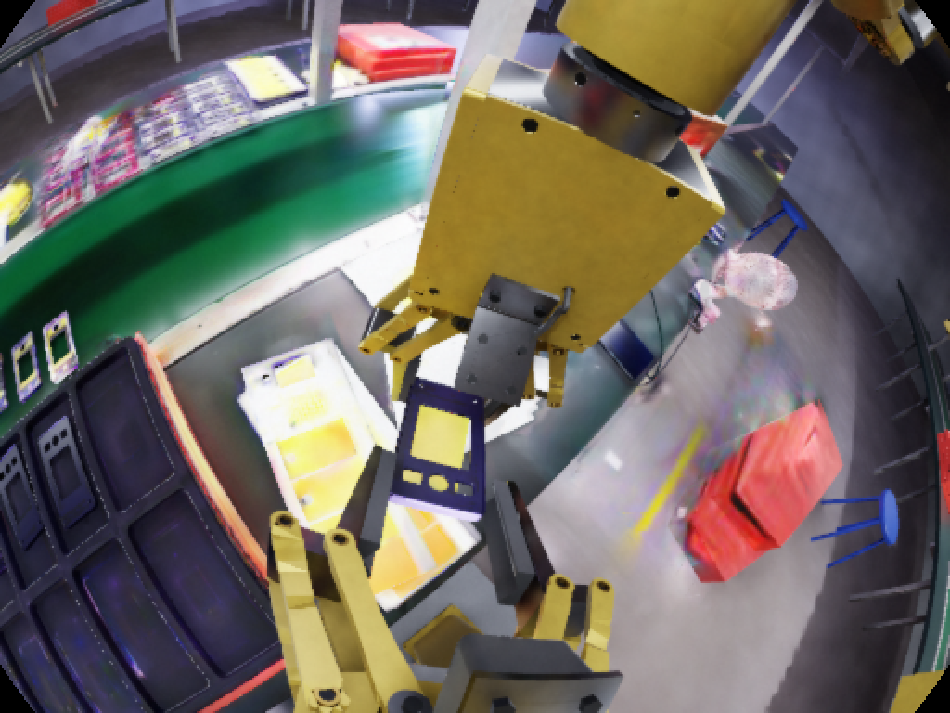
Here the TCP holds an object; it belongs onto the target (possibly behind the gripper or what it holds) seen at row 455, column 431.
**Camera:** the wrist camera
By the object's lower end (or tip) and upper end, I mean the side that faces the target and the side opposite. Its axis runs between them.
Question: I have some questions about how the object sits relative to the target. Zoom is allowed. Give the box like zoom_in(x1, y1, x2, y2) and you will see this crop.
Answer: zoom_in(270, 320, 550, 600)
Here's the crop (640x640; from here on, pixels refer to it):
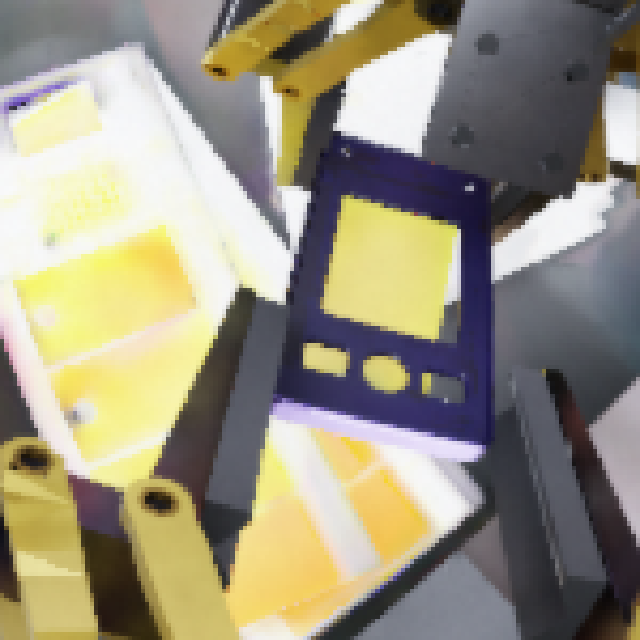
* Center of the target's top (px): [370, 309]
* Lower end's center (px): [390, 283]
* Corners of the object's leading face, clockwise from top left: [322, 142], [485, 189], [485, 468], [256, 414]
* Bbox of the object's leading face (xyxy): [256, 142, 485, 468]
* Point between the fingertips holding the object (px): [390, 365]
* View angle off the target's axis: 16°
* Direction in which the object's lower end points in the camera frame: [-0.34, 0.80, 0.50]
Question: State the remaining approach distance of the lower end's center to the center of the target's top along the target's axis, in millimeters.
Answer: Can't tell exactly at this size: about 25 to 54 mm. A closer look would settle it.
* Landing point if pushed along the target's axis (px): [365, 317]
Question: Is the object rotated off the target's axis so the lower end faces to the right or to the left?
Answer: Left
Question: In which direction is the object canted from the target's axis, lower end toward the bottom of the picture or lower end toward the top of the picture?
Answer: Down
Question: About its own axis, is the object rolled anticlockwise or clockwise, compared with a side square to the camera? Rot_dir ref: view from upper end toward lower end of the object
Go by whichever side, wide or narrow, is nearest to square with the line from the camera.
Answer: Anticlockwise
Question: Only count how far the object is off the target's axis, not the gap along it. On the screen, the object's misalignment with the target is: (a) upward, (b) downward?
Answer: (b) downward
